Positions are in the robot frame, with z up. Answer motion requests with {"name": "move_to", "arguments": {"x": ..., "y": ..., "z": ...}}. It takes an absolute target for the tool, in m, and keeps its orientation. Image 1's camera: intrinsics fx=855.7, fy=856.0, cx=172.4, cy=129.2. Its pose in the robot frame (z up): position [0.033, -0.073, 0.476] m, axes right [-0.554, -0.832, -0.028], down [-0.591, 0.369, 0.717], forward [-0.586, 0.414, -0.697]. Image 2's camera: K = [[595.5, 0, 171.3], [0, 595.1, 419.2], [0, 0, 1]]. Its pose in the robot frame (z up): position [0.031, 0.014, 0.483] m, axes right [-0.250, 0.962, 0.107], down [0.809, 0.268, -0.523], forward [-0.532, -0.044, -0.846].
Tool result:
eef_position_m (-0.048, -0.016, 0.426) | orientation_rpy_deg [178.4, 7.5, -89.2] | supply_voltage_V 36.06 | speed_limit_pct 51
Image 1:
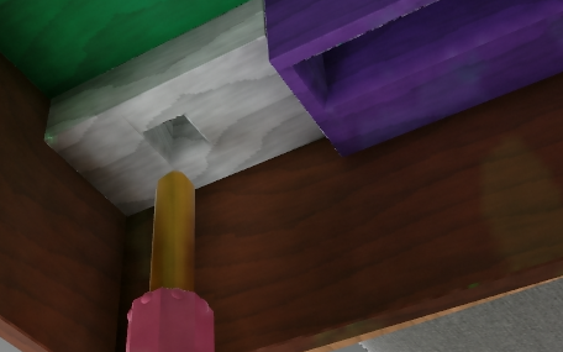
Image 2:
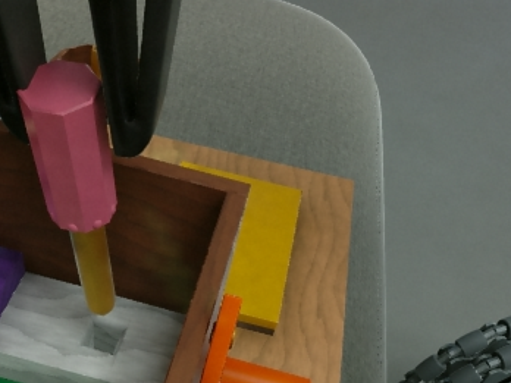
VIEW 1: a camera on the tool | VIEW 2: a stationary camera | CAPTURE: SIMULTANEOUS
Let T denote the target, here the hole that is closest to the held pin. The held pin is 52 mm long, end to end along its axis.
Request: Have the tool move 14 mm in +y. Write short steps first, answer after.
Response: Now at (-0.048, -0.016, 0.426)
Move by (0.000, 0.014, 0.000)
x: -0.048 + 0.000 = -0.048
y: -0.016 + 0.014 = -0.002
z: 0.426 + 0.000 = 0.426
Answer: {"name": "move_to", "arguments": {"x": -0.048, "y": -0.002, "z": 0.426}}

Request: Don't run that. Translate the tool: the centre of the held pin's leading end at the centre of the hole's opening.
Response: {"name": "move_to", "arguments": {"x": -0.048, "y": -0.016, "z": 0.417}}
